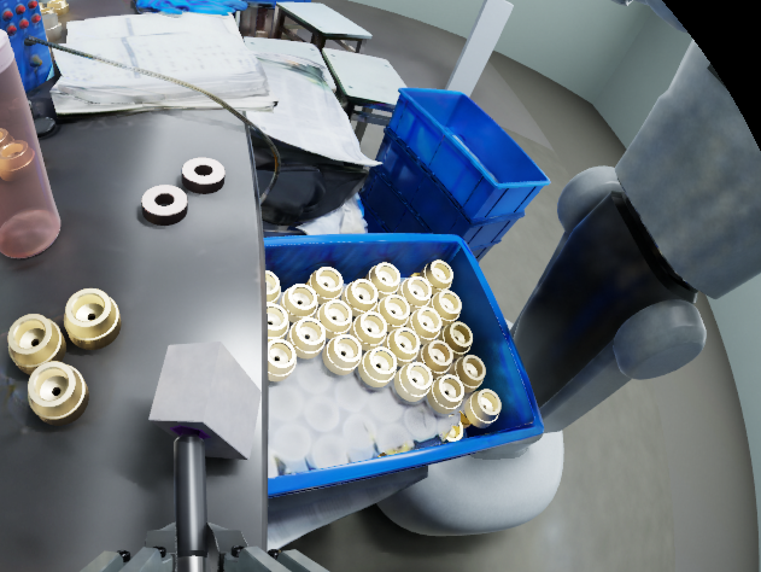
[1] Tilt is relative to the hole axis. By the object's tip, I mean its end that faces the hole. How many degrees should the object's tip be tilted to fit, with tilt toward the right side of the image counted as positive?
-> 13°

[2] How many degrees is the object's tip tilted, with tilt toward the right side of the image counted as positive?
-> -13°

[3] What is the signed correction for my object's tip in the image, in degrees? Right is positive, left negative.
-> 13°

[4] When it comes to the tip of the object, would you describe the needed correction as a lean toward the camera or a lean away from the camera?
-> Toward

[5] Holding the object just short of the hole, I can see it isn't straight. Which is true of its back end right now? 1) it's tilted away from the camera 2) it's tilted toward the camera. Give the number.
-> 2

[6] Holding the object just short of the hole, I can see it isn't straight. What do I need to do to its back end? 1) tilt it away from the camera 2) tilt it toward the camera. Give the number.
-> 1
